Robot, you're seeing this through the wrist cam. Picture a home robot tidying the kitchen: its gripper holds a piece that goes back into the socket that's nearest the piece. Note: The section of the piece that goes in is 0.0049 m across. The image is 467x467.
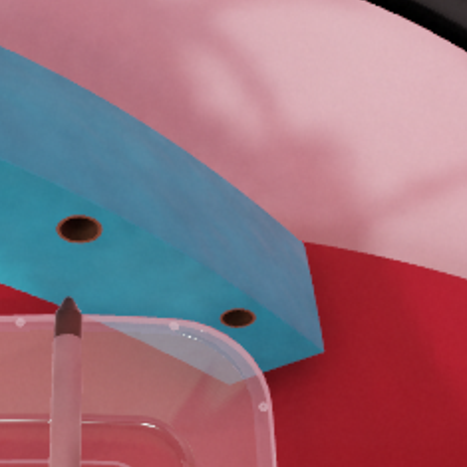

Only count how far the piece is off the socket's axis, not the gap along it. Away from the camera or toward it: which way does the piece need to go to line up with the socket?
away
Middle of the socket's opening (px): [79, 229]
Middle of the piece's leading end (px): [68, 298]
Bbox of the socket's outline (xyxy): [60, 217, 98, 241]
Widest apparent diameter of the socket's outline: 38 px
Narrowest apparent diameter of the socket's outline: 23 px
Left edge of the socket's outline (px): [59, 229]
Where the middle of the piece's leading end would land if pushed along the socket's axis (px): [69, 207]
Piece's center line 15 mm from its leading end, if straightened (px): [67, 371]
